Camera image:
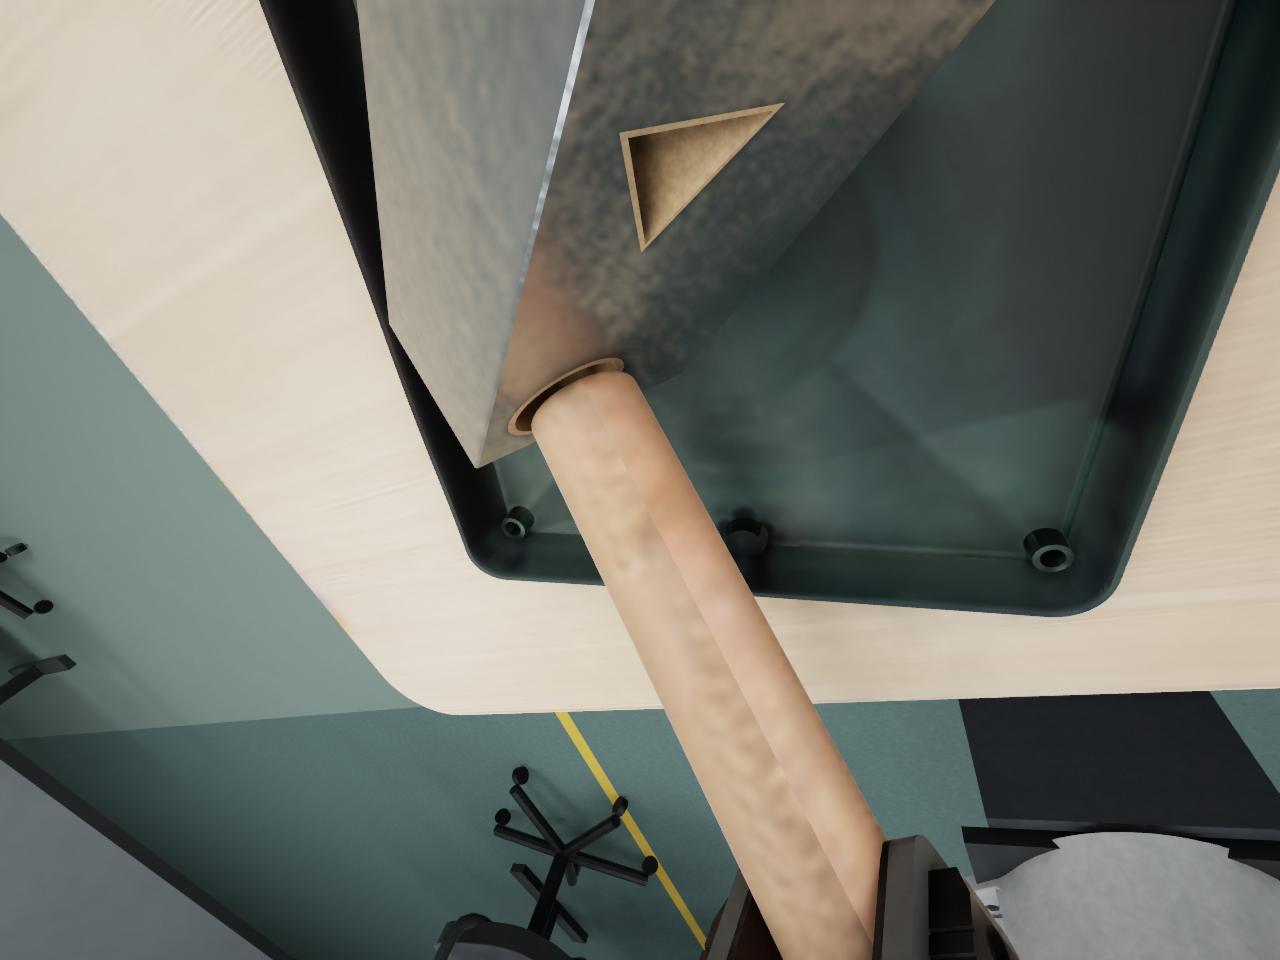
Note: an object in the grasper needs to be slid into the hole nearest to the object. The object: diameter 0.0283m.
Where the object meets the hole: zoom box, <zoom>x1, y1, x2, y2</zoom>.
<zoom>290, 320, 830, 860</zoom>
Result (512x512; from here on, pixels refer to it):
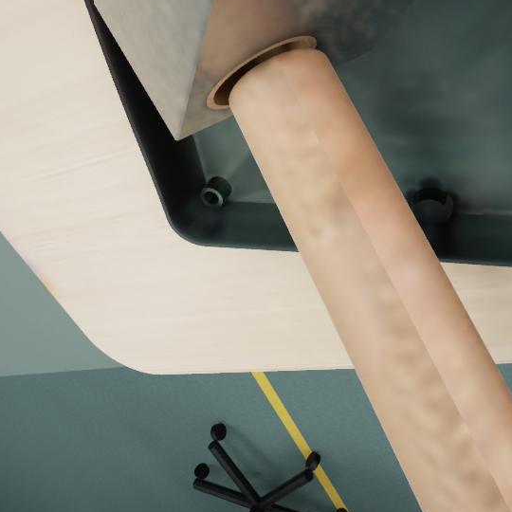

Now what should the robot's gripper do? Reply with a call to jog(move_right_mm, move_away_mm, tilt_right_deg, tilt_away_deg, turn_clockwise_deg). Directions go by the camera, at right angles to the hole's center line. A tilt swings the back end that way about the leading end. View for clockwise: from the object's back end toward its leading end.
jog(-2.5, -0.2, 5, 9, 0)

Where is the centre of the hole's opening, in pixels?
(263, 74)

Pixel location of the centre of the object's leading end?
(277, 79)

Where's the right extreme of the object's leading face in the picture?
(325, 54)

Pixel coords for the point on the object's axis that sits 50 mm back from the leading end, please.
(366, 253)

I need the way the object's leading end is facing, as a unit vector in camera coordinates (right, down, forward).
[-0.45, -0.86, 0.25]

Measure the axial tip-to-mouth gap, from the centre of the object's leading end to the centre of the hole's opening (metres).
0.0033 m

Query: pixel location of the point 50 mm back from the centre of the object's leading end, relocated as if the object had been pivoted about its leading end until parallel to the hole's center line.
(380, 244)

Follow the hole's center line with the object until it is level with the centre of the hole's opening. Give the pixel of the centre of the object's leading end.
(271, 69)
